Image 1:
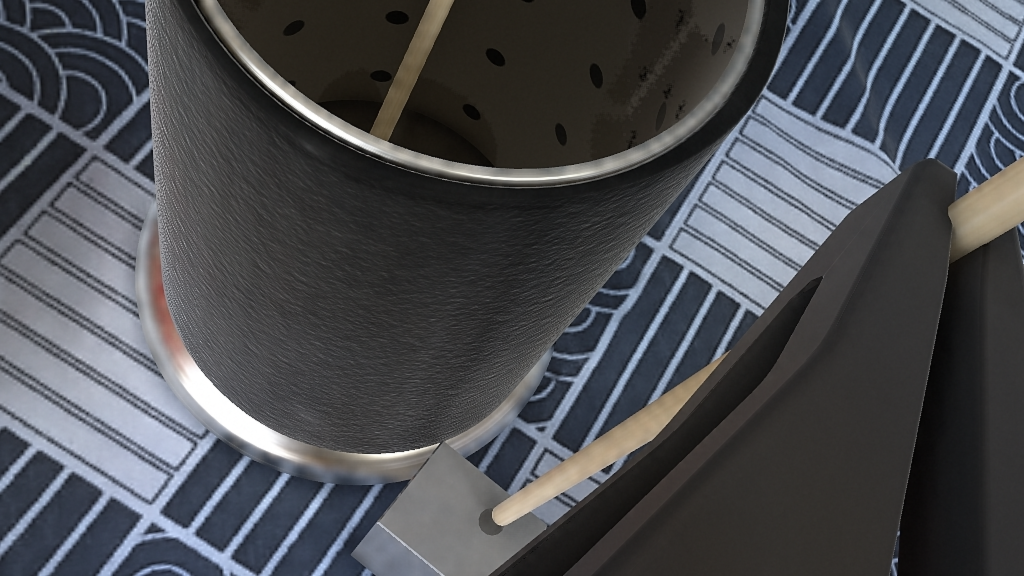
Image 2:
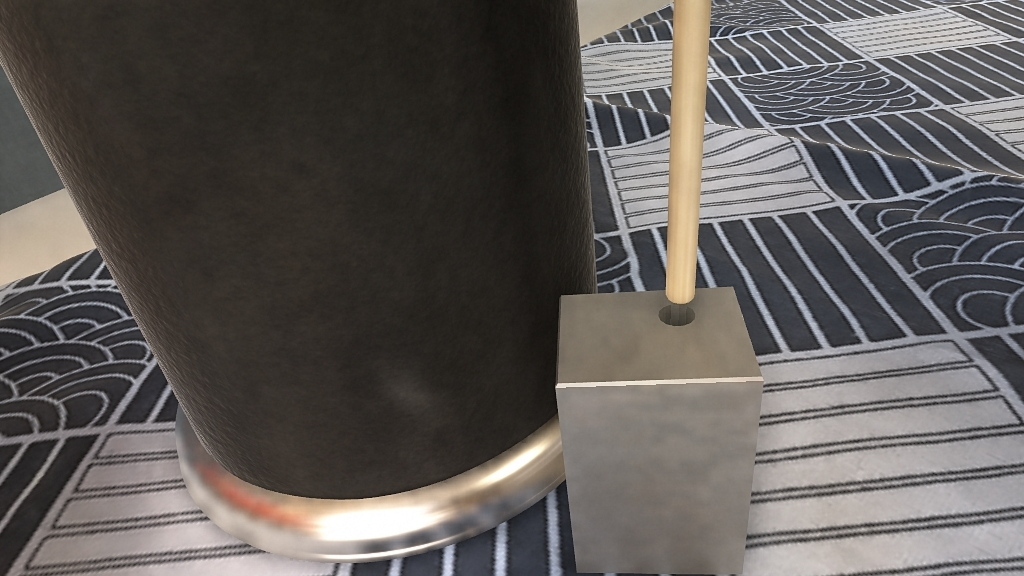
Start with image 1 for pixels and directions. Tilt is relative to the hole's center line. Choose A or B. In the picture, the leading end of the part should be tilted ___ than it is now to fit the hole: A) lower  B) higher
A

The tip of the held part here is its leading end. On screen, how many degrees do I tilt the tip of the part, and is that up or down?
2°, down

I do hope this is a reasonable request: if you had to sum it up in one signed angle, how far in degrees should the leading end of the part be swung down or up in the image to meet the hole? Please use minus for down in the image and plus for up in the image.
-2°

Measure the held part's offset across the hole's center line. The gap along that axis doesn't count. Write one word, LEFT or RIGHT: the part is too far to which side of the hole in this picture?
RIGHT

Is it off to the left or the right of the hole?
right

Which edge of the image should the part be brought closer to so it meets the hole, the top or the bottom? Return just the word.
bottom

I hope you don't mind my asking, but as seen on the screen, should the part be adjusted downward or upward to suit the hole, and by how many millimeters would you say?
Downward, 1.1 mm

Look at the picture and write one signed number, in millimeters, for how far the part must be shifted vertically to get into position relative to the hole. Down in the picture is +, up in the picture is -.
+1.1 mm
